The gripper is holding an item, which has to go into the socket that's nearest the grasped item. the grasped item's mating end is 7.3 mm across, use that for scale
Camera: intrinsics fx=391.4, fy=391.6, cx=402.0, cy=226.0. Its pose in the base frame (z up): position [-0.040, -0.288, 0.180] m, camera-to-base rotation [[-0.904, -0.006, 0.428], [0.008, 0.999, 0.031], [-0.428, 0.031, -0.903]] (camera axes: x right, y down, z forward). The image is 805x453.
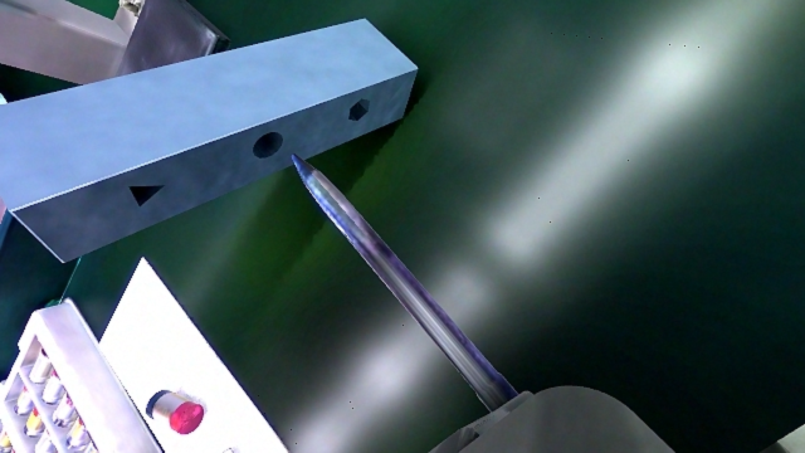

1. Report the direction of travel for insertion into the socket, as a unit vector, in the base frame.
[0.70, -0.71, 0.00]

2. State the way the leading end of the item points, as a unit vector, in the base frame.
[0.71, -0.70, -0.01]

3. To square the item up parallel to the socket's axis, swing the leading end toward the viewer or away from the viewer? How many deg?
1.0° toward

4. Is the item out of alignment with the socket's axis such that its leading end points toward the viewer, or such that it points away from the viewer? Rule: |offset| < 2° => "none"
none

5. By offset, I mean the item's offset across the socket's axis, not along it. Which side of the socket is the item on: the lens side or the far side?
the far side

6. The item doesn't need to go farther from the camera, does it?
No, it doesn't.

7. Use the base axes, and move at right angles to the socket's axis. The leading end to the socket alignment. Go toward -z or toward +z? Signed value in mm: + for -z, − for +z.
-3.4

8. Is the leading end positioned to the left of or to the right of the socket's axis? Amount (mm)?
4.6 mm right

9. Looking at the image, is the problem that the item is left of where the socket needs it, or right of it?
It's right of it.
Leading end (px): (293, 155)
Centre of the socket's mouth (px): (268, 145)
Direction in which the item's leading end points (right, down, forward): [-0.64, -0.71, 0.29]
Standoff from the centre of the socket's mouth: 9.1 mm
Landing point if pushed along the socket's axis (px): (279, 139)
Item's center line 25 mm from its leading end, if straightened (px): (333, 203)
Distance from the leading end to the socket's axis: 4.9 mm
